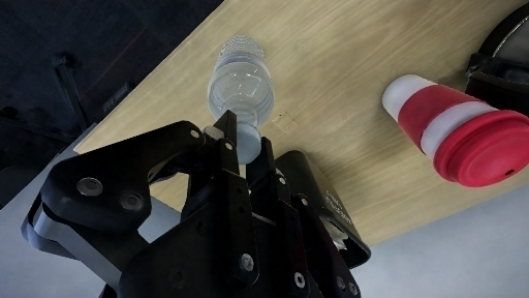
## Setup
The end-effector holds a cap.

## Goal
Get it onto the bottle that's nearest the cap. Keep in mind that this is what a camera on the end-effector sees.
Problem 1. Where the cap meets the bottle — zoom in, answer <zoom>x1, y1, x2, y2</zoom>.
<zoom>190, 70, 300, 180</zoom>
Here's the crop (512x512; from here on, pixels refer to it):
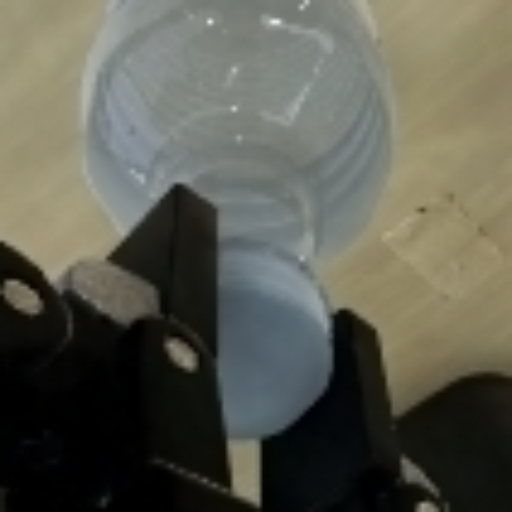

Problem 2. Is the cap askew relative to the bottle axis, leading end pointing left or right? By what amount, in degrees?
Left, 3 degrees

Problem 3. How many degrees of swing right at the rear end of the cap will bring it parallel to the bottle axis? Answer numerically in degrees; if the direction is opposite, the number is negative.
-3

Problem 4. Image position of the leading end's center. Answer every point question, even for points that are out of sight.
(235, 324)

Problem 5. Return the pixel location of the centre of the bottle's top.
(237, 236)

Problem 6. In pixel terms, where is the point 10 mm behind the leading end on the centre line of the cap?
(237, 361)

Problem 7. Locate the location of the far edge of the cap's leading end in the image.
(233, 402)

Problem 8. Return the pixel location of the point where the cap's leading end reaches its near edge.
(237, 237)

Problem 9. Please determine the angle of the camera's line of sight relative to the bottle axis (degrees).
30 degrees

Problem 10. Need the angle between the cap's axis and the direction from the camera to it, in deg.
32 degrees

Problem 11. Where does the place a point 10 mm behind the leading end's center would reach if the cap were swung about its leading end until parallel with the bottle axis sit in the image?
(234, 364)

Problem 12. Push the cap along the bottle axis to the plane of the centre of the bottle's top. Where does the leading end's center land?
(237, 237)
